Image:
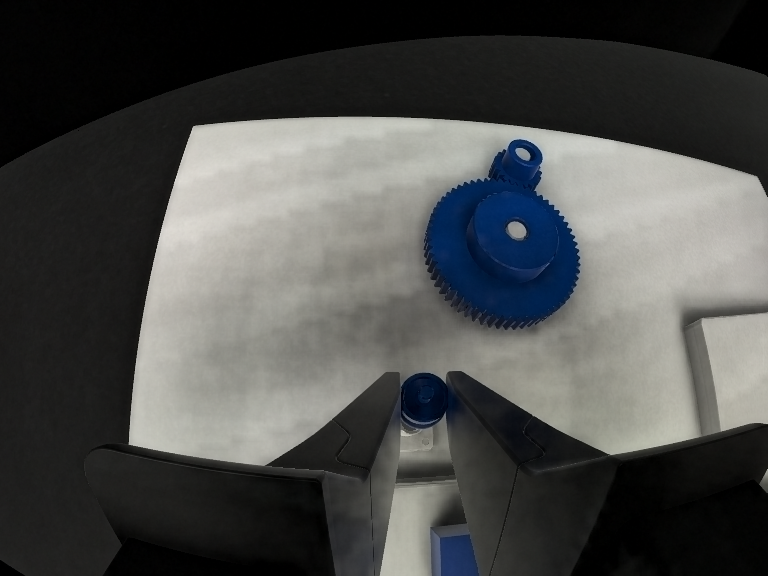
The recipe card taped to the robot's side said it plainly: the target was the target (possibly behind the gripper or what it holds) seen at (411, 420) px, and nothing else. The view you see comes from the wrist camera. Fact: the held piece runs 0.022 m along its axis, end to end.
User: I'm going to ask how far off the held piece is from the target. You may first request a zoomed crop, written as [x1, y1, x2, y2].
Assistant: [380, 350, 490, 460]
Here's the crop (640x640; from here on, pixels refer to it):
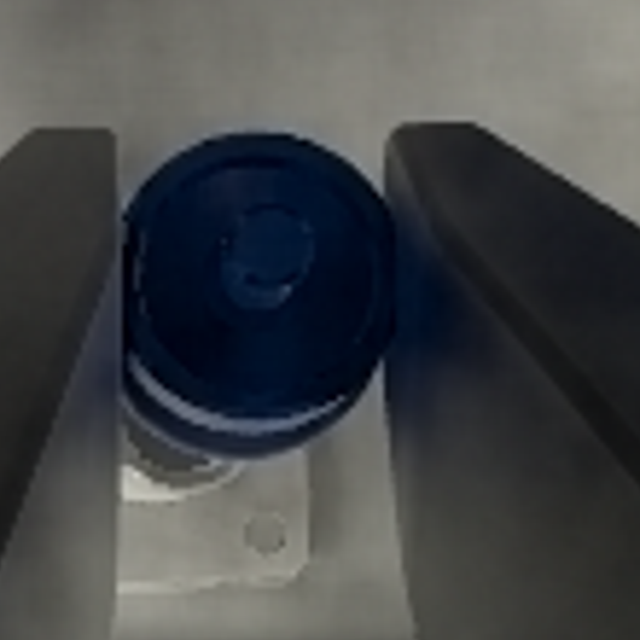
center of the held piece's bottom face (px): (238, 322)
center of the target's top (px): (184, 412)
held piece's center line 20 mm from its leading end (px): (267, 251)
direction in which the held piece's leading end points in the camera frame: [0.03, 0.43, 0.90]

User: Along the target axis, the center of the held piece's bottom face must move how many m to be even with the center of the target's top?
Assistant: Can't tell exactly when looking along the axis: about 0.0000 to 0.0130 m. A look from the side would help.
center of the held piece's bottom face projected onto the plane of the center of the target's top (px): (230, 328)

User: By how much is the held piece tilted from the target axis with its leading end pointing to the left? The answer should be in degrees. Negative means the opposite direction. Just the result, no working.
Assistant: -5

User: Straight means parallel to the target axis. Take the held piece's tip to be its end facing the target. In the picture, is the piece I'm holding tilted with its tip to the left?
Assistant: No

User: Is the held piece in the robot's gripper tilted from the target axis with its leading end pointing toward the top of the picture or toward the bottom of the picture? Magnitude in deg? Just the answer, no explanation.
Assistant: down, 2°

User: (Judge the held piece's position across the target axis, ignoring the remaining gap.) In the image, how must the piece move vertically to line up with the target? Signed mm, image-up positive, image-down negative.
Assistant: -4.3 mm

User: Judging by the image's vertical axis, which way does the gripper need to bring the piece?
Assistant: Down
